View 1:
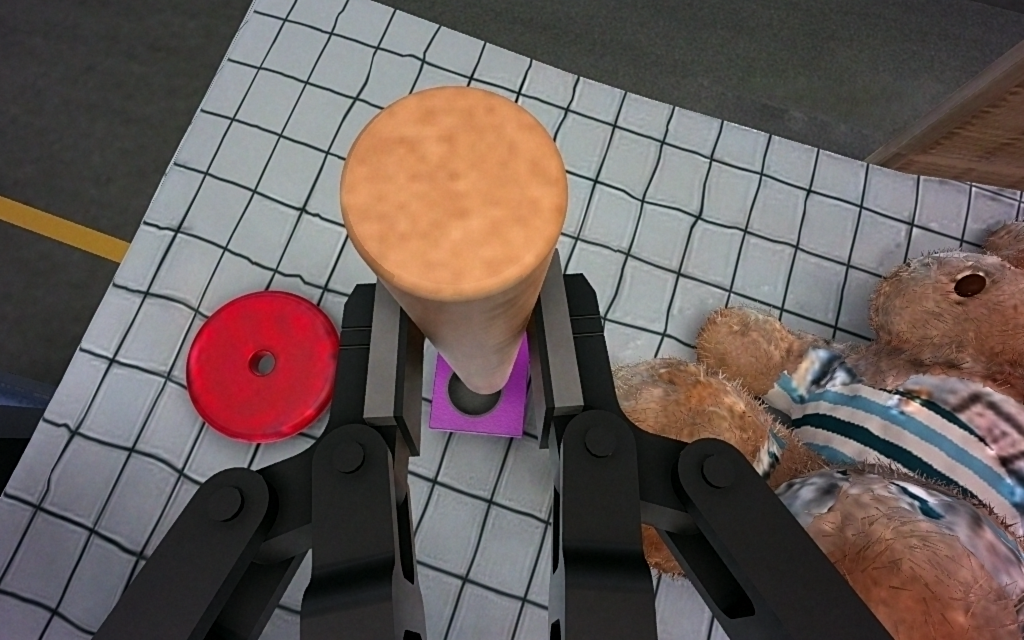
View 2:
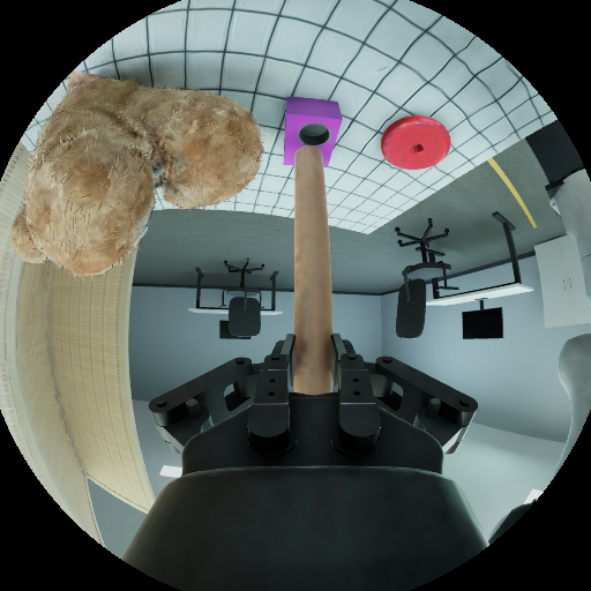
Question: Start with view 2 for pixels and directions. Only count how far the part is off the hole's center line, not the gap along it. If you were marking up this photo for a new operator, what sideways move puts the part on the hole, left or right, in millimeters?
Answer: Right, 7.2 mm

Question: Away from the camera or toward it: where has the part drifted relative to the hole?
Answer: Away from it

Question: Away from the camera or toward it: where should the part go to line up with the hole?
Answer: Toward it

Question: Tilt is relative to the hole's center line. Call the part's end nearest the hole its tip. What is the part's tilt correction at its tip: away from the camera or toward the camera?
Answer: The tip needs 3° toward the camera.

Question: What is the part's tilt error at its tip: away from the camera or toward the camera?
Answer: The tip is off by 3° away from the camera.
